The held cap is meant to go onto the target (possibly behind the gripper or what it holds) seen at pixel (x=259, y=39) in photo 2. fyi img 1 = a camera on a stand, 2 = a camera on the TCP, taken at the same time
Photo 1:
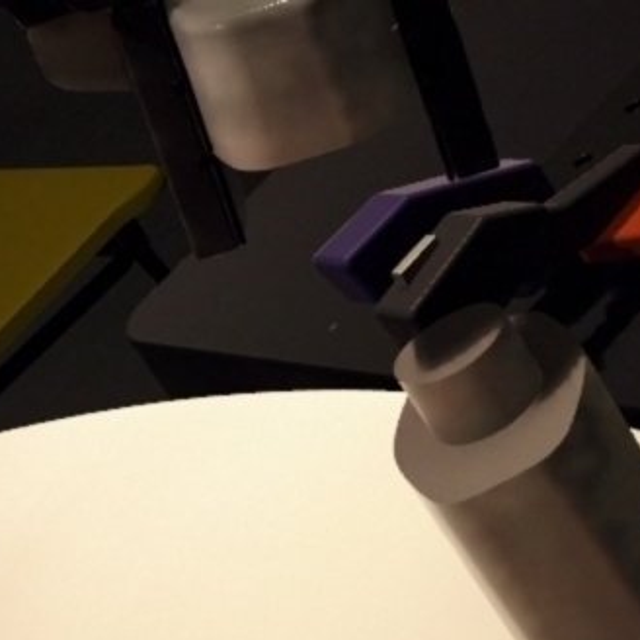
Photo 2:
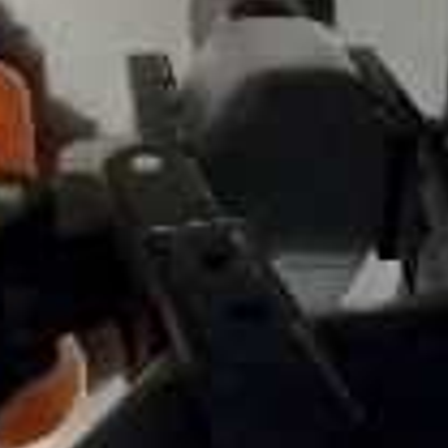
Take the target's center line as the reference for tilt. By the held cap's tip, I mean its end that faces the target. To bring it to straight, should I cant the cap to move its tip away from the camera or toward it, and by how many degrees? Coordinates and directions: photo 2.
Tip toward the camera, 4°
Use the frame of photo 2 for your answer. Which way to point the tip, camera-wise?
Toward the camera.
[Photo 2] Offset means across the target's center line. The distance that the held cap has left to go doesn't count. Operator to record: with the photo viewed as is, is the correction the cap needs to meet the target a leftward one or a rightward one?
Leftward
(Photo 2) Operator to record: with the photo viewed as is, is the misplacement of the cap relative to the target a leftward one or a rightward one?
Rightward
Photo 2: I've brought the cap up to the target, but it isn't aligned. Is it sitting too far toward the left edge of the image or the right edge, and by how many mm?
The right edge, 2 mm
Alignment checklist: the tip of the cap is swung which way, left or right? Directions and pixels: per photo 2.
left
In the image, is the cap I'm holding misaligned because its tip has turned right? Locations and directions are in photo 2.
No
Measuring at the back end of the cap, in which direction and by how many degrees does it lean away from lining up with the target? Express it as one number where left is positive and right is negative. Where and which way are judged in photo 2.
-13°
